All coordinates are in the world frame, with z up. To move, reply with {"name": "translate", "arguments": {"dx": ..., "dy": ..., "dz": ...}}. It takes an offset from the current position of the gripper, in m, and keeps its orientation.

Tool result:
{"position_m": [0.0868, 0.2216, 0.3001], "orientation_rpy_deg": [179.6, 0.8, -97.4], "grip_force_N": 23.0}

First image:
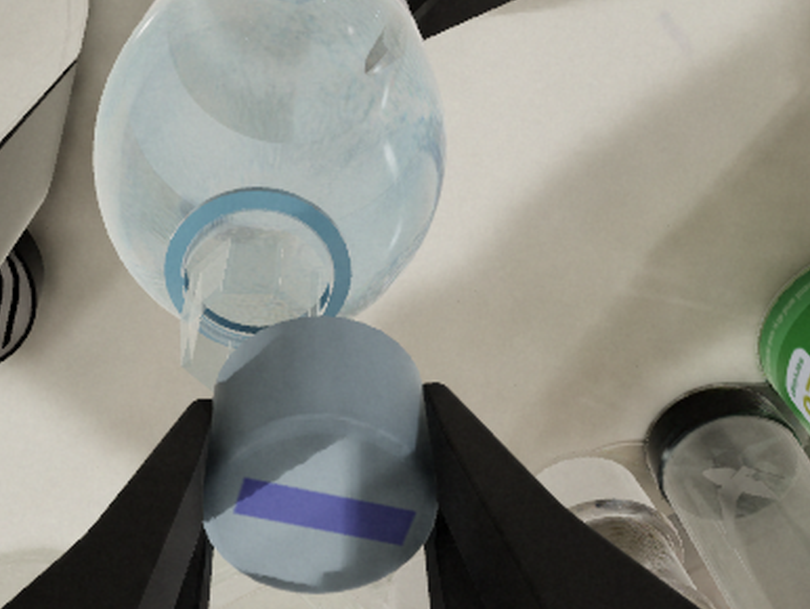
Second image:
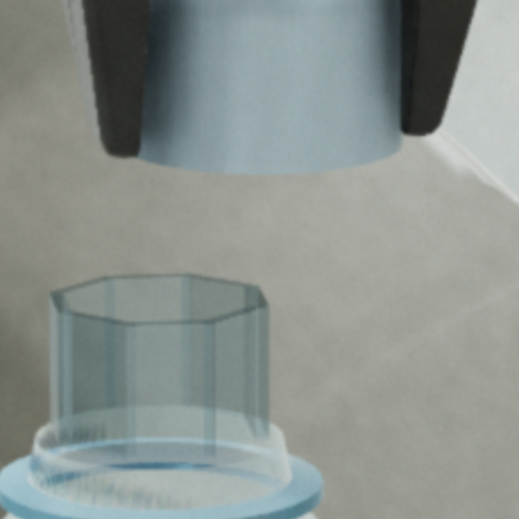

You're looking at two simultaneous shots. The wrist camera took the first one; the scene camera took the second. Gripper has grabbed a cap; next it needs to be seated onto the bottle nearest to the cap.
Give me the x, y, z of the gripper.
[0.0868, 0.2216, 0.3001]
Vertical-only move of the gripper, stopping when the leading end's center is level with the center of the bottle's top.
{"name": "translate", "arguments": {"dx": 0.0000, "dy": 0.0000, "dz": -0.0152}}
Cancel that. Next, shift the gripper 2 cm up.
{"name": "translate", "arguments": {"dx": 0.0000, "dy": 0.0000, "dz": 0.0200}}
